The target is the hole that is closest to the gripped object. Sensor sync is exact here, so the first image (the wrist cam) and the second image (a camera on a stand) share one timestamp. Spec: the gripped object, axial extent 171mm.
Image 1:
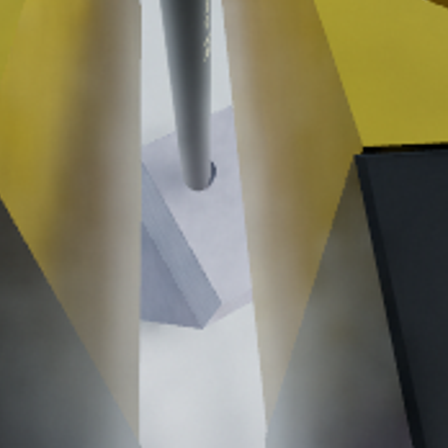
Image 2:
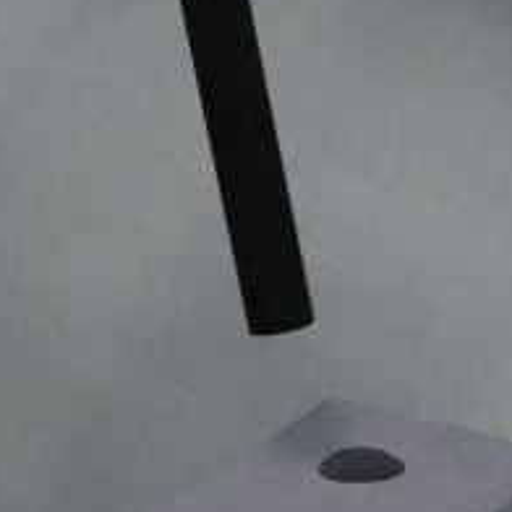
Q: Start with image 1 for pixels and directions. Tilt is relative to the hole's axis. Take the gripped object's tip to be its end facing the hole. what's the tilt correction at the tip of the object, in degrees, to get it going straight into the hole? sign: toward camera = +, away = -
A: +9°

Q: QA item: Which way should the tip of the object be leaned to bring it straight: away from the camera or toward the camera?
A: The tip should be leaned 9° toward the camera.

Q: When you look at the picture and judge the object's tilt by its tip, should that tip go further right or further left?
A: The tip should go further left.

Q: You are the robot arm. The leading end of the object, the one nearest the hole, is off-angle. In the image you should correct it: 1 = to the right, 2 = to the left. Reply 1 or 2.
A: 2

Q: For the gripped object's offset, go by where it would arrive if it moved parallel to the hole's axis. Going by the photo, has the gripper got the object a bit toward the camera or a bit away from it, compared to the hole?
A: A bit toward the camera, 8.2 mm.
